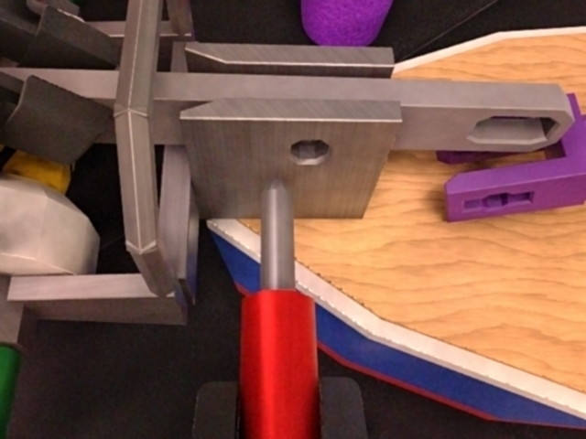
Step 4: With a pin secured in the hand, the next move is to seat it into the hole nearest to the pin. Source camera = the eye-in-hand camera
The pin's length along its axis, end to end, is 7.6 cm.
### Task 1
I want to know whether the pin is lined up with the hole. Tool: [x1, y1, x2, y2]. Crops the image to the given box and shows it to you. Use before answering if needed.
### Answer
[190, 100, 410, 320]
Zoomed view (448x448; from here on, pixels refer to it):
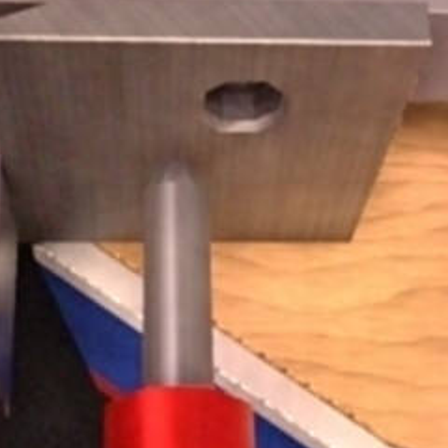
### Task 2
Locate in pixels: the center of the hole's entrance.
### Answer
(243, 106)
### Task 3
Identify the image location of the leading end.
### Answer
(175, 167)
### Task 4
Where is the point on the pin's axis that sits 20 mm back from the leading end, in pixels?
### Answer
(177, 307)
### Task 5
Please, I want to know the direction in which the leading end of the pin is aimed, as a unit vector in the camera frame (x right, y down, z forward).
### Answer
[-0.02, -0.86, 0.51]
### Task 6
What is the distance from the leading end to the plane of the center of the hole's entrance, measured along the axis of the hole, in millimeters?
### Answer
3.0
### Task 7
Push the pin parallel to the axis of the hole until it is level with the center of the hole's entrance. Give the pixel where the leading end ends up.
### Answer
(175, 146)
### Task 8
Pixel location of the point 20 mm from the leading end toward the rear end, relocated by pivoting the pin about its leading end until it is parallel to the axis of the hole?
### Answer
(177, 313)
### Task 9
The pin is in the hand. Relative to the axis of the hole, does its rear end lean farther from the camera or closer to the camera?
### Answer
closer
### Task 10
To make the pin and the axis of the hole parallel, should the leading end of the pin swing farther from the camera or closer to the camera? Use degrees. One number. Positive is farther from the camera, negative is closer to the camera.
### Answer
-5
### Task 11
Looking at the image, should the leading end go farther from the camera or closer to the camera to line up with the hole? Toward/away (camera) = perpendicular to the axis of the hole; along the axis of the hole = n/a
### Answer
closer
